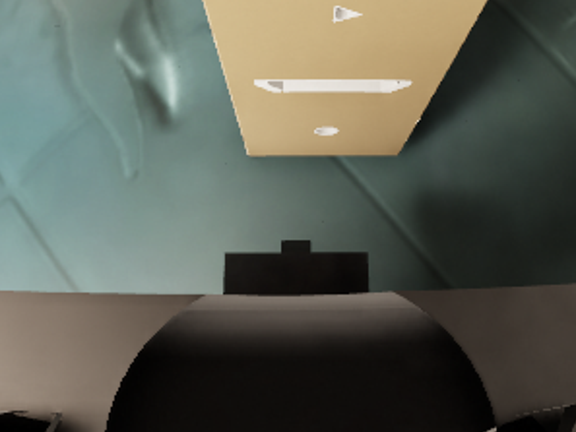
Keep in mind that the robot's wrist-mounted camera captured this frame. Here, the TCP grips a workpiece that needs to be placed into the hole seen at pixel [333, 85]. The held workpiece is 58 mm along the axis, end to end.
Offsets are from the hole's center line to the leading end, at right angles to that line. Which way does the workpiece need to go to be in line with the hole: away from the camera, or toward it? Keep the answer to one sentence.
It needs to go away from the camera.
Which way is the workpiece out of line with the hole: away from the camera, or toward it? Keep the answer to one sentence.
It is out of line toward the camera.
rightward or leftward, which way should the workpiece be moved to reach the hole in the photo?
rightward
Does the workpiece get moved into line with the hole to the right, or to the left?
right
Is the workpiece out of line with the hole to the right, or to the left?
left
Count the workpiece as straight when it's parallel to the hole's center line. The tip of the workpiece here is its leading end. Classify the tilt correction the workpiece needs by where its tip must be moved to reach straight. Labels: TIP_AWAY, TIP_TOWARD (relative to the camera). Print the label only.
TIP_TOWARD
